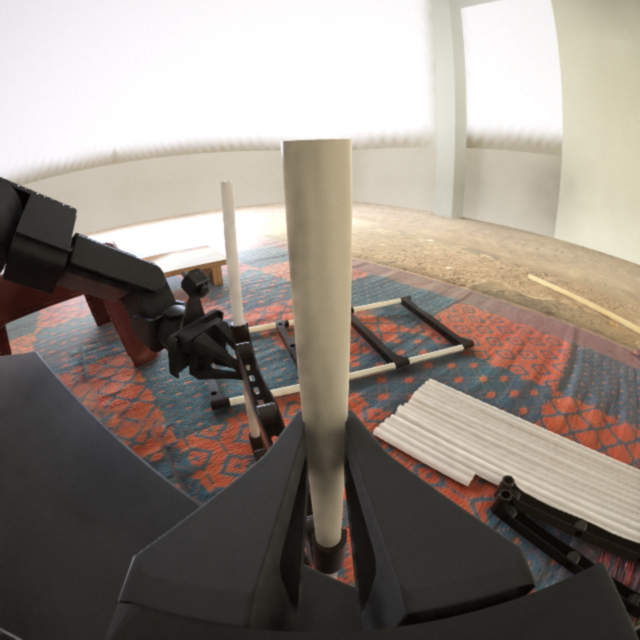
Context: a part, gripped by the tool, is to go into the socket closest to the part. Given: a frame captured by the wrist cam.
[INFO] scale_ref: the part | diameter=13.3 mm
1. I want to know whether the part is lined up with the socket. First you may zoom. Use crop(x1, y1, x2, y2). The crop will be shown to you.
crop(270, 460, 370, 560)
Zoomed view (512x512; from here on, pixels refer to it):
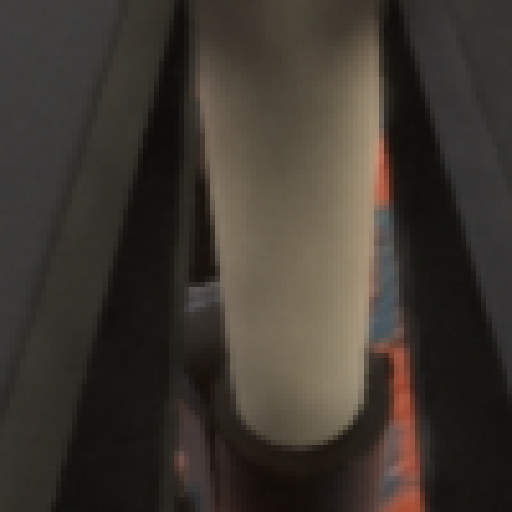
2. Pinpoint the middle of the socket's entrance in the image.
[302, 399]
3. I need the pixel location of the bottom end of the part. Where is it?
[298, 391]
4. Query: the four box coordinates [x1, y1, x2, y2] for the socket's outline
[238, 347, 366, 452]
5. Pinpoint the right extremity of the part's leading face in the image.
[362, 391]
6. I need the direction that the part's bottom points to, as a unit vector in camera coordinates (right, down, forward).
[0.03, 0.85, 0.53]
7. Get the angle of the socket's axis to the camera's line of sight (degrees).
27°
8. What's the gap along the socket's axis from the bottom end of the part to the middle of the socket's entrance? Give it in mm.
1.7 mm
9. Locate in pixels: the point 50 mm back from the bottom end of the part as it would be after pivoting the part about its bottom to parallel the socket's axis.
[304, 128]
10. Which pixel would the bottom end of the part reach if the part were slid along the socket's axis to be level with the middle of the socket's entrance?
[298, 398]
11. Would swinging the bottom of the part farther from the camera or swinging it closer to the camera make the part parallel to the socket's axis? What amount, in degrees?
Closer, 7°
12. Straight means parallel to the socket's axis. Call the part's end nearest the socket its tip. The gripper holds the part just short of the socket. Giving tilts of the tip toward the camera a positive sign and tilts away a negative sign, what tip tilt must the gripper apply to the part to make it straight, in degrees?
+7°
